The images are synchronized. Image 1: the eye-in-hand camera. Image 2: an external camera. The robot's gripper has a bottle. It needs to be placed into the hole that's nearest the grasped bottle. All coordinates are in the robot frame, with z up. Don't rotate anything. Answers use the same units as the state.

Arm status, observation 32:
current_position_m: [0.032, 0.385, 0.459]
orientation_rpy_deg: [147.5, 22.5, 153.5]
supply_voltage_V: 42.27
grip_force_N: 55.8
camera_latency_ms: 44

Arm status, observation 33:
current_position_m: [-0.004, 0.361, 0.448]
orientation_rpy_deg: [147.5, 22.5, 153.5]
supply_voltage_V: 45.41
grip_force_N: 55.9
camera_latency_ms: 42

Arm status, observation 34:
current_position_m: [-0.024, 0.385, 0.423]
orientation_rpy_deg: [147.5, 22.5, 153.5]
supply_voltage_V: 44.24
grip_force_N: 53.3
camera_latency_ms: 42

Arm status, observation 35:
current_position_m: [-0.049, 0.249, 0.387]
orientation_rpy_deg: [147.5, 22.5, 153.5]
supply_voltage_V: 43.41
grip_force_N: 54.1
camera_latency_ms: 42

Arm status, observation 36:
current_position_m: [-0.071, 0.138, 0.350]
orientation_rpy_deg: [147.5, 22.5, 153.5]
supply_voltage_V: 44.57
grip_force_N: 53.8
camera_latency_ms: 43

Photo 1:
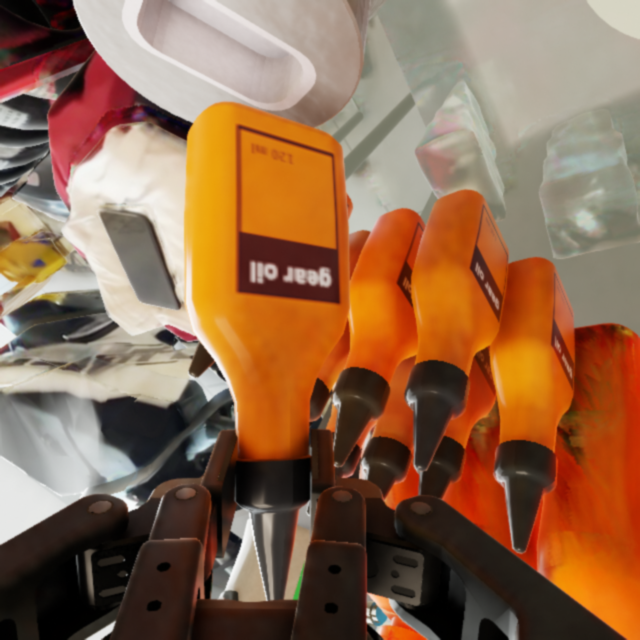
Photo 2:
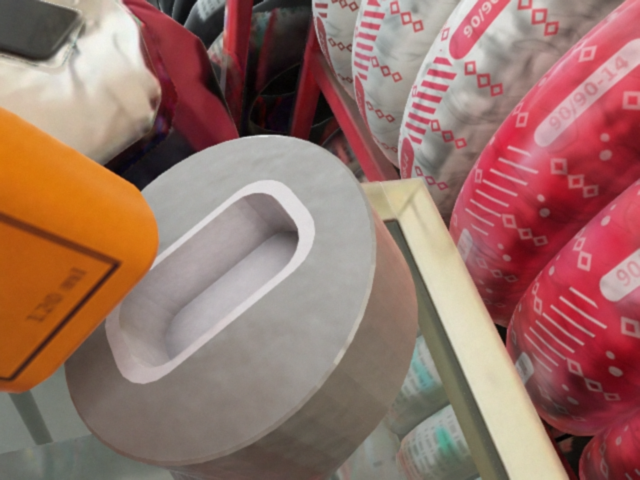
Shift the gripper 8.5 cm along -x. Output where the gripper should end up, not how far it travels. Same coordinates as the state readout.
[-0.156, 0.138, 0.350]

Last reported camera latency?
43 ms
